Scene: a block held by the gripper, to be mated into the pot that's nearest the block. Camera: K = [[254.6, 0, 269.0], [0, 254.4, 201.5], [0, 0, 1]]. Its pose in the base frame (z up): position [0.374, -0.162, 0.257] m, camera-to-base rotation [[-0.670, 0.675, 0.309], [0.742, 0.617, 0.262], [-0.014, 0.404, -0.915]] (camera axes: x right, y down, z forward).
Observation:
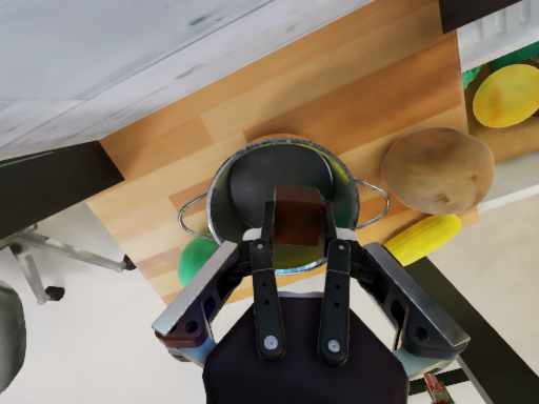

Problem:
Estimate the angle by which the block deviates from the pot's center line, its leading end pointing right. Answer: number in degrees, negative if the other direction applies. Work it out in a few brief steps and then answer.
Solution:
Leading end at (293, 204)
30 mm back along its center line: (296, 221)
If it were straight, that would be at (296, 222)
The difference has a component of 0.0 px right
At about 1.39 px/mm, that's 0.0 / 1.39 = 0.0 mm
Its tail end leans asin(0.0 / 30) = 0° that way
Answer: 0

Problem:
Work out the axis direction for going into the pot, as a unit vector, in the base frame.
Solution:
[0.00, 0.00, -1.00]

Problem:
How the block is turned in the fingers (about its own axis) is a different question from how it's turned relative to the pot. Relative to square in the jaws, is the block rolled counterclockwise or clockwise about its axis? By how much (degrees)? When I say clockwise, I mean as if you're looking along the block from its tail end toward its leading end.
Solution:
clockwise, 9 degrees

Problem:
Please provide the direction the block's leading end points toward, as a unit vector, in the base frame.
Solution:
[0.01, 0.01, -1.00]

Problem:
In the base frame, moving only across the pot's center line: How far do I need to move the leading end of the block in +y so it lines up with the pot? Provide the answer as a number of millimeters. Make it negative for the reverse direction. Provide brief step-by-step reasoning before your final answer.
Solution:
Move right ≈ -10.5 mm, along [-0.77, 0.64, 0.00]
Move away from the camera ≈ 8.5 mm, along [0.64, 0.77, 0.00]
y: -10.5 × 0.64 + 8.5 × 0.77 = -0.2 mm
Answer: -0.2

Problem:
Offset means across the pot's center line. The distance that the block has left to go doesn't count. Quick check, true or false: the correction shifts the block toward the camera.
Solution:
False

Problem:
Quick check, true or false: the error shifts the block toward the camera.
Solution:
True

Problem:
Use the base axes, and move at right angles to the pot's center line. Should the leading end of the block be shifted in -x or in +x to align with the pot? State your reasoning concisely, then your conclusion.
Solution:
Move right ≈ -10.5 mm, along [-0.77, 0.64, 0.00]
Move away from the camera ≈ 8.5 mm, along [0.64, 0.77, 0.00]
x: -10.5 × -0.77 + 8.5 × 0.64 = 13.5 mm
Answer: +x
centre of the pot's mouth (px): (282, 215)
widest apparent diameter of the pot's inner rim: 145 px
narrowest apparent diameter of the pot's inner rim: 130 px
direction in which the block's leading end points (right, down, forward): [0.01, -0.40, 0.92]
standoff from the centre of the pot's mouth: 0.7 mm
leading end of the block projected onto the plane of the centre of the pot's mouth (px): (293, 204)
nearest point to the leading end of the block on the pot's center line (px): (282, 215)
